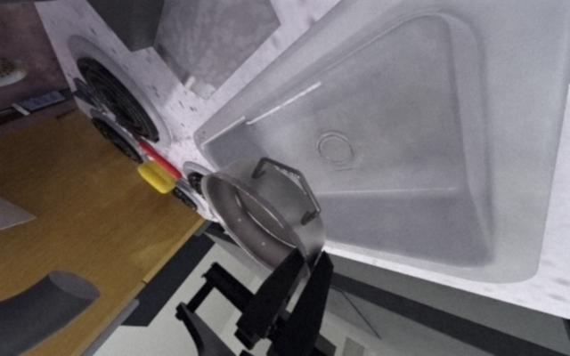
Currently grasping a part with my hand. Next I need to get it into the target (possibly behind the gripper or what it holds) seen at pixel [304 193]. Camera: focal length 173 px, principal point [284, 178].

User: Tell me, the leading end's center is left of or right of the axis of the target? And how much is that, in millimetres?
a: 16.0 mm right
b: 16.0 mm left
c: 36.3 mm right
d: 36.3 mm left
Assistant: b
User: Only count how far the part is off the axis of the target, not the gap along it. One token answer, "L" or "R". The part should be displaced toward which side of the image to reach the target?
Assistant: R
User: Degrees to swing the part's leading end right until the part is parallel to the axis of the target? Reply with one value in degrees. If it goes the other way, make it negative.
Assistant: -9
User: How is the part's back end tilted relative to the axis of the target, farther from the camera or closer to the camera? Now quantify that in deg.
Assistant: 4° closer
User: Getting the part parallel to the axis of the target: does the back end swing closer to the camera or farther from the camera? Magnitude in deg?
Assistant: 4° farther
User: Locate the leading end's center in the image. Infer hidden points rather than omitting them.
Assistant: [273, 207]
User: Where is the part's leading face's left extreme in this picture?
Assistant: [232, 171]
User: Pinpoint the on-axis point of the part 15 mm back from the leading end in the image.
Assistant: [260, 220]
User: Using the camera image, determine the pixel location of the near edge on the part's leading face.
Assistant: [290, 175]
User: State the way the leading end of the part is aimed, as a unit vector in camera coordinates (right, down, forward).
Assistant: [0.60, -0.55, 0.58]
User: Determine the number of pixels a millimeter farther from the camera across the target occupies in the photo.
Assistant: 0.6
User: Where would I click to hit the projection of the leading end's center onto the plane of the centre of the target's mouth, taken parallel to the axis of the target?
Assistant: [289, 183]
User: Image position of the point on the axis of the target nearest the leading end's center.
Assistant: [289, 219]
